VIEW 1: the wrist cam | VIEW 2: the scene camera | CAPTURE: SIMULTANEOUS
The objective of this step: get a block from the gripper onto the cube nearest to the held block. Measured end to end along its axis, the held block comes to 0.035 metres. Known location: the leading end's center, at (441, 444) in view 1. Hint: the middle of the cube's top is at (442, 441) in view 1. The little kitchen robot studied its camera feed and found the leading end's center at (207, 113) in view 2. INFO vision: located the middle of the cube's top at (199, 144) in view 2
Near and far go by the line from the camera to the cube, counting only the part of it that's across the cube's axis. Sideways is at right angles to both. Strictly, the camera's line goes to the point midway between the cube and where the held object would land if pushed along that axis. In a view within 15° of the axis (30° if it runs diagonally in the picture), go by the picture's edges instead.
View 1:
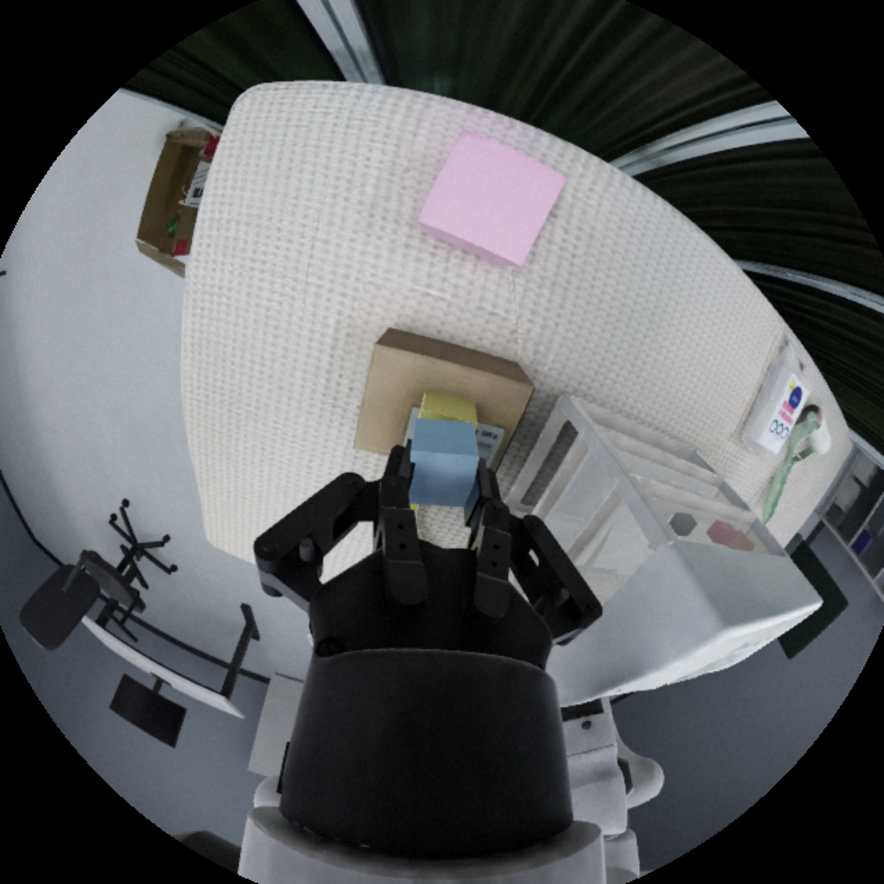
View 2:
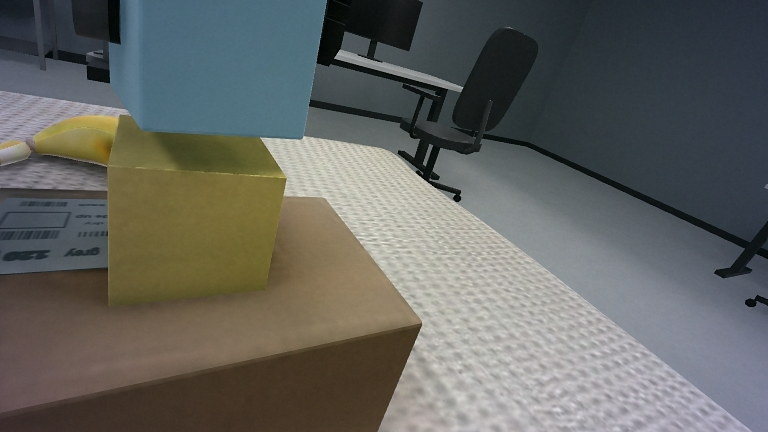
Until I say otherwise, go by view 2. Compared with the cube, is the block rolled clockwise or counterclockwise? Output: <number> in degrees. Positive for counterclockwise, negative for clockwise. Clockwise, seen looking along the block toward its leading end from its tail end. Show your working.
Across its leading end, its midline runs from (122, 106) to (273, 119)
Matched to the cube, that would run from (121, 102) to (277, 123)
So it's rolled about 11° counterclockwise
Final answer: 11
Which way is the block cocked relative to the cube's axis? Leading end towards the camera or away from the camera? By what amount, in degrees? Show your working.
If it were straight, the block would be seen about 75° from end-on
It's seen about 76° from end-on
Its tail end leans 76 - 75 = 1° away from the camera, so its leading end points towards the camera
Final answer: towards, 1 degree
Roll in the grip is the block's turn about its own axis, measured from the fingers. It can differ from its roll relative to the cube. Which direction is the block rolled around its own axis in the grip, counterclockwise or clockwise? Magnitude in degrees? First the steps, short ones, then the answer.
Across its leading end, its midline runs from (122, 106) to (273, 119)
Square in the fingers, that would run from (121, 102) to (277, 123)
So it's rolled about 11° counterclockwise
Final answer: counterclockwise, 11 degrees
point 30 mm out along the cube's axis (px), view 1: (442, 468)
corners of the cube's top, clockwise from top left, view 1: (422, 409), (478, 424), (460, 469), (408, 456)
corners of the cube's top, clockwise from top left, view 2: (117, 113), (257, 131), (288, 177), (106, 165)
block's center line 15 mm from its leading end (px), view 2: (211, 47)
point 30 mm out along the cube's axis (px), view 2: (209, 13)
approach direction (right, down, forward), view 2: [-0.27, 0.87, 0.41]
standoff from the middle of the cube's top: 8.5 mm
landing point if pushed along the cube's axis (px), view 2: (204, 147)
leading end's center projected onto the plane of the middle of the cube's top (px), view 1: (441, 437)
